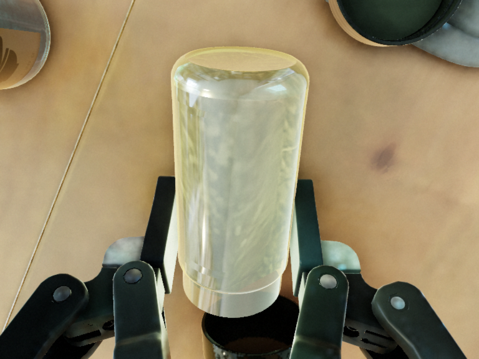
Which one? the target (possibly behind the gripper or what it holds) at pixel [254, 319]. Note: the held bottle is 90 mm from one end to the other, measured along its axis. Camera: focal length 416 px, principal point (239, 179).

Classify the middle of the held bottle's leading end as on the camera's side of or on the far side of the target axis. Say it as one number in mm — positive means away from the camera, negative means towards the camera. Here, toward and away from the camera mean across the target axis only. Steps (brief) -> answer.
Leading end at (232, 280), target at (254, 319)
Gap along the axis ≈ 15.6 mm
Pushed straight in, it lands at (233, 313)
Its miss has a component of 5.9 px away from the camera
Scale that way ≈ 1.43 px/mm
Offset = 5.9 / 1.43 = 4.1 mm
=> 4.1

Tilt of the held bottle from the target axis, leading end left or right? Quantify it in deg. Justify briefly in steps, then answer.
Leading end at (232, 280)
50 mm back along its center line: (236, 171)
If it were straight, that would be at (227, 161)
The difference has a component of 9.0 px right
At about 2.75 px/mm, that's 9.0 / 2.75 = 3.3 mm
Its tail end leans asin(3.3 / 50) = 4° that way, so its leading end points left
=> Left, 4 degrees

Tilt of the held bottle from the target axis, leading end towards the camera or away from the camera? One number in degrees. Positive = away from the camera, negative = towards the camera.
13

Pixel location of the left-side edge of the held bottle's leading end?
(183, 279)

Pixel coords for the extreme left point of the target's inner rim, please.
(204, 320)

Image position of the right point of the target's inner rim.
(305, 317)

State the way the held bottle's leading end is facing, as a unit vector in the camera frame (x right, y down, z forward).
[-0.04, 0.88, 0.48]

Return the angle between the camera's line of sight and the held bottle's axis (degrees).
48 degrees

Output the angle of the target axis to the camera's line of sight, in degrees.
55 degrees

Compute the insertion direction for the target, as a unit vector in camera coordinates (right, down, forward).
[0.03, 0.96, 0.27]

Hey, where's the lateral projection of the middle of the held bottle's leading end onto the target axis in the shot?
(254, 285)

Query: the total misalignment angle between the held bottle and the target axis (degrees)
13 degrees
